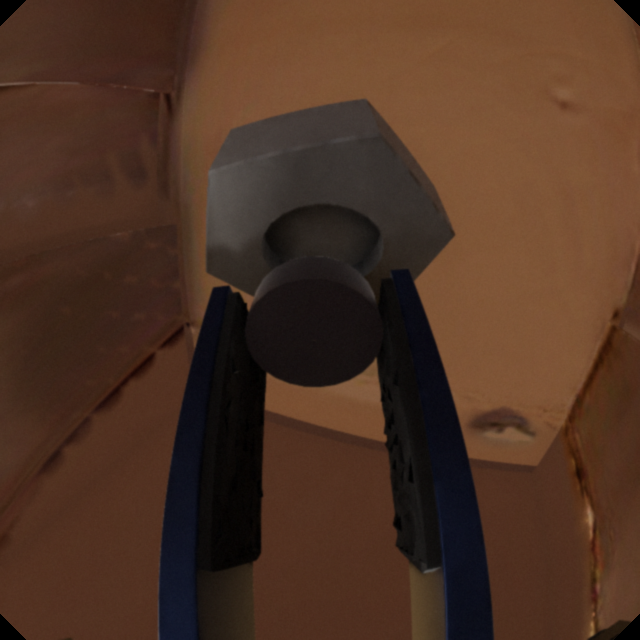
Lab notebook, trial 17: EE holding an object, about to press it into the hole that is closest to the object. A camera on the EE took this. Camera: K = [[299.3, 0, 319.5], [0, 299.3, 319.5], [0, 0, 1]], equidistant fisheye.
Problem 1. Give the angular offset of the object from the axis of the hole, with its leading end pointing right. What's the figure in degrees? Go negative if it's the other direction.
0
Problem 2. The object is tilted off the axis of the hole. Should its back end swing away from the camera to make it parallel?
Yes
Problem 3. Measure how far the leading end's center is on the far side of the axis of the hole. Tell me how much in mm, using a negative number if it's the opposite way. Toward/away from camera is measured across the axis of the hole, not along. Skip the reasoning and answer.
0
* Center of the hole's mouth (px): [322, 252]
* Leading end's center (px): [314, 311]
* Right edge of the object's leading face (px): [375, 311]
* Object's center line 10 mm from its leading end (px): [313, 339]
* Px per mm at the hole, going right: 3.8
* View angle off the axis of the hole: 47°
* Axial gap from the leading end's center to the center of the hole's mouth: 18 mm
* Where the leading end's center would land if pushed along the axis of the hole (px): [315, 251]
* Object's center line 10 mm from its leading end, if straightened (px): [314, 351]
